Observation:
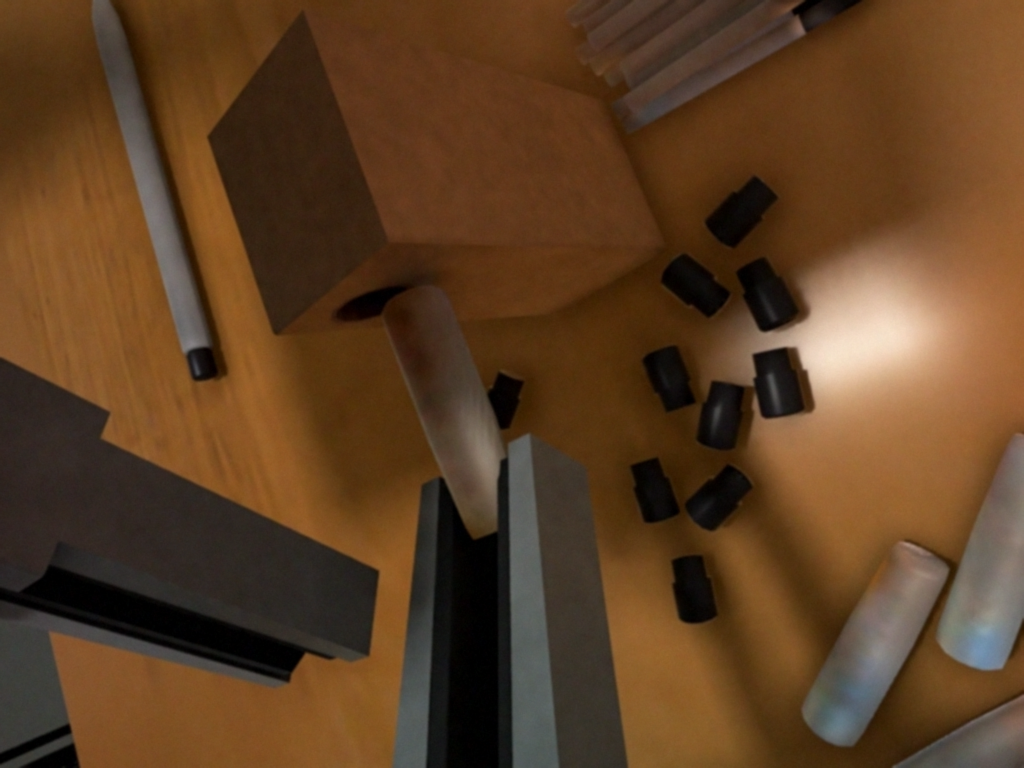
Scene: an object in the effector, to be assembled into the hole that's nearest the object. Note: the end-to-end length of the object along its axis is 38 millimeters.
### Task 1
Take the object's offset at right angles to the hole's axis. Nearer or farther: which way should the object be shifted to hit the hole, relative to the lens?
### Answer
Farther

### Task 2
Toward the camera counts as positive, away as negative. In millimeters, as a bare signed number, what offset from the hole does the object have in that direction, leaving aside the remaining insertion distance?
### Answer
1

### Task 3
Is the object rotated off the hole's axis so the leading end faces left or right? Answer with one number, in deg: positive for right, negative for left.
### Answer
-1.1

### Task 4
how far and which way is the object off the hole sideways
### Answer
6 mm right

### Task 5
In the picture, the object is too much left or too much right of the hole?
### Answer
Too much right
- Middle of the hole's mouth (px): (374, 304)
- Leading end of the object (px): (410, 297)
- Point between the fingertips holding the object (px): (502, 482)
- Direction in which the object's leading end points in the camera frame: [-0.37, -0.92, 0.14]
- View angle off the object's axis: 73.1°
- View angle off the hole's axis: 72.1°
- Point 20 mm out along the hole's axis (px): (417, 424)
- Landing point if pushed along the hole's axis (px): (408, 291)
